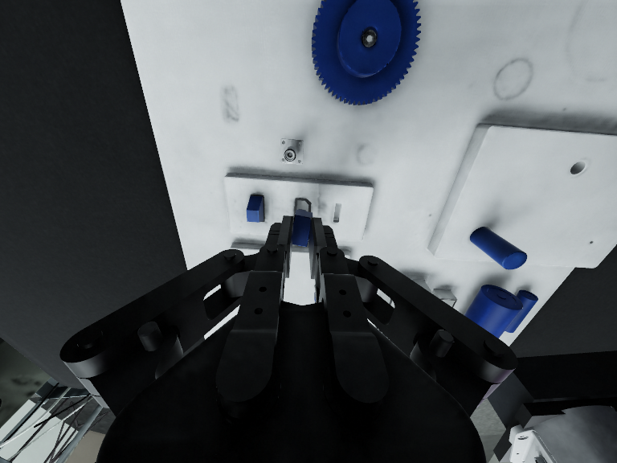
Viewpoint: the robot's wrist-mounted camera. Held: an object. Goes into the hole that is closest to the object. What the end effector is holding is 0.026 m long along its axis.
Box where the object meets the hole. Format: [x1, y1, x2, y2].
[250, 170, 350, 270]
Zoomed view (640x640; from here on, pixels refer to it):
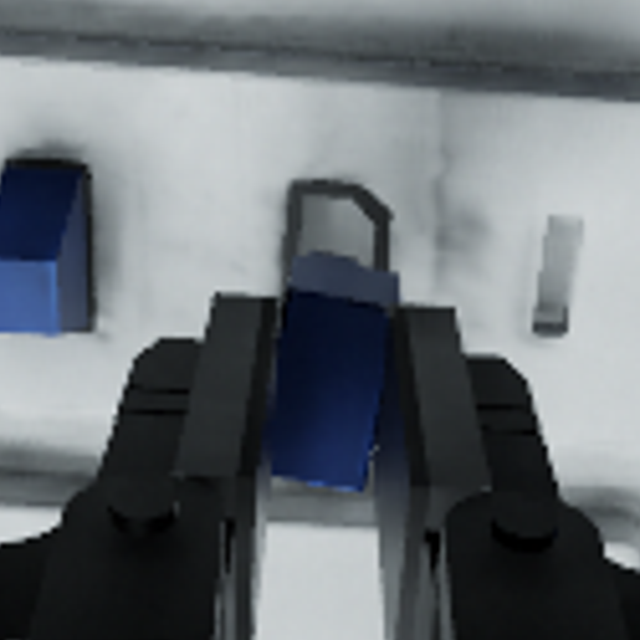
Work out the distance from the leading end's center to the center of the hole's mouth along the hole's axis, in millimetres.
13 mm
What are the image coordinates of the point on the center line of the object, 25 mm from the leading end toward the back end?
[326, 392]
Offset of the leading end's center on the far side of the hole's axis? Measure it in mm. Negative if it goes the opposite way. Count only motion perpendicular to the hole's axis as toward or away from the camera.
2
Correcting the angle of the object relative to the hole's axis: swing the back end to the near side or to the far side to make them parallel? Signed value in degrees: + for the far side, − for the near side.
9
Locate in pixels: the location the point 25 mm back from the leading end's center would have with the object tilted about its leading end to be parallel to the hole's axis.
[324, 427]
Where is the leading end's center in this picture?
[332, 324]
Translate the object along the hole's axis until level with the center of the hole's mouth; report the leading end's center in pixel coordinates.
[335, 281]
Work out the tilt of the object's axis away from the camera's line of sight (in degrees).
17°
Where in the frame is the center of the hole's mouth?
[335, 265]
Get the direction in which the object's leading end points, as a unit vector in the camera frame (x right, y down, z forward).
[0.00, -0.33, 0.94]
